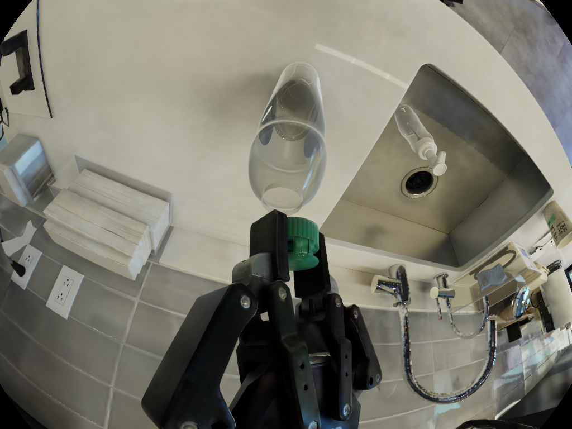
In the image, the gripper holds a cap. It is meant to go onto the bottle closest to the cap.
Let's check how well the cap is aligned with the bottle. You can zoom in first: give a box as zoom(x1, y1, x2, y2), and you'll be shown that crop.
zoom(240, 160, 380, 300)
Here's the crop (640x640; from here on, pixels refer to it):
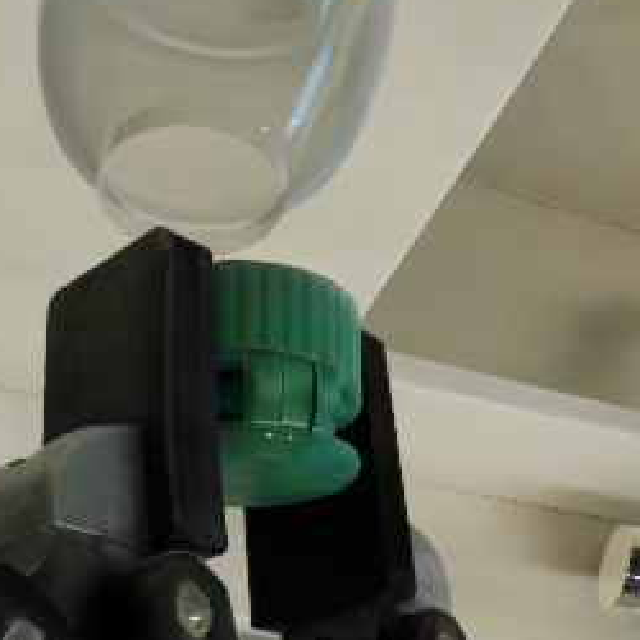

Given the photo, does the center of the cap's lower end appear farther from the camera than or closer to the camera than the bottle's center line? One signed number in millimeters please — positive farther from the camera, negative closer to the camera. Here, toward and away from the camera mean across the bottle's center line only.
10.4

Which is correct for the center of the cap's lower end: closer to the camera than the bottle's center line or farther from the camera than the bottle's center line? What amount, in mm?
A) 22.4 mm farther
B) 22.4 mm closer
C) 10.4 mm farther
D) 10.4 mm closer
C

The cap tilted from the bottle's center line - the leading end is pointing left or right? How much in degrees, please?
4 deg left

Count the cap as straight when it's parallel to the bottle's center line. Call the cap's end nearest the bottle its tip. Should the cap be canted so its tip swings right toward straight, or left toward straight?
Right

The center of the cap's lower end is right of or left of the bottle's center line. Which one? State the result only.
right

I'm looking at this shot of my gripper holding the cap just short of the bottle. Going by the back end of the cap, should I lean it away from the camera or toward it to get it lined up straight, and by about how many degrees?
Toward the camera, 11°

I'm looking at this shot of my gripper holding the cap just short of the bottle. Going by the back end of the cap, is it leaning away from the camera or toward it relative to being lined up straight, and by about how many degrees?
Away from the camera, 11°
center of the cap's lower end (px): (239, 317)
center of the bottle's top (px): (193, 171)
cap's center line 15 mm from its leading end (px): (237, 430)
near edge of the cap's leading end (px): (251, 259)
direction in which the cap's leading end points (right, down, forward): [0.02, -0.87, 0.50]
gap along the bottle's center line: 14.1 mm
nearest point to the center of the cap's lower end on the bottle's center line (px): (181, 256)
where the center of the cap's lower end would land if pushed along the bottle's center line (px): (246, 233)
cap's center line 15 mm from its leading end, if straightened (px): (230, 419)
